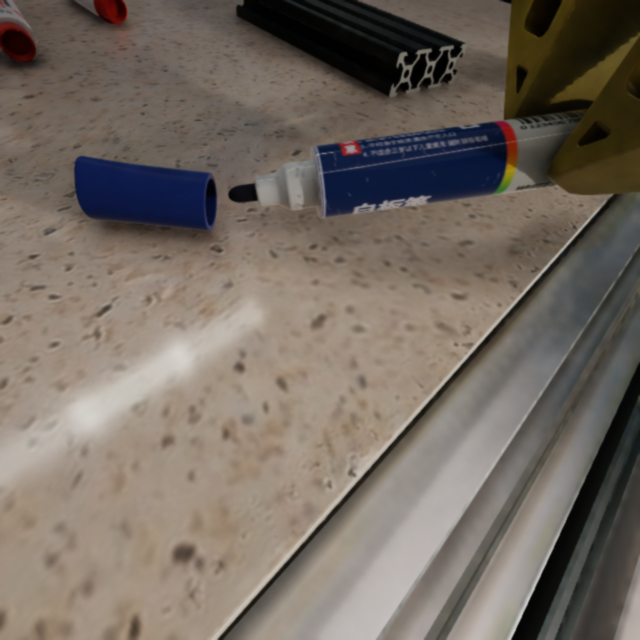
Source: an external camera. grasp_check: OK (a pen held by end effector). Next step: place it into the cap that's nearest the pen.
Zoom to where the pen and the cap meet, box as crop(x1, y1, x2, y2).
crop(180, 110, 350, 280)
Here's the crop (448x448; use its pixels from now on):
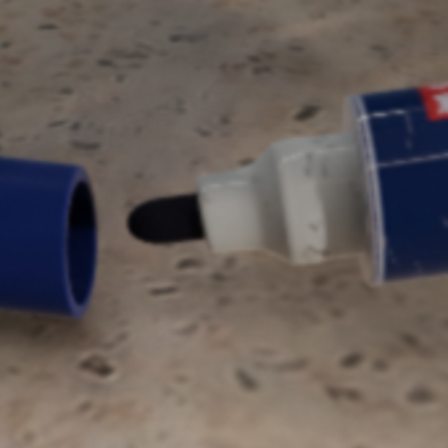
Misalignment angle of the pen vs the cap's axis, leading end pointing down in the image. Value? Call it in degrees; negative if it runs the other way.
13
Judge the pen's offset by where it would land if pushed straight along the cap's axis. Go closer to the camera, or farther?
Farther.
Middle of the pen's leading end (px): (127, 226)
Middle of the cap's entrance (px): (81, 244)
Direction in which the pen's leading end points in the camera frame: [-0.99, 0.16, -0.07]
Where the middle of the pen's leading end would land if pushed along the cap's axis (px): (73, 220)
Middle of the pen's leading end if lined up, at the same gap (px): (133, 249)
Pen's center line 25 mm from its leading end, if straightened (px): (371, 252)
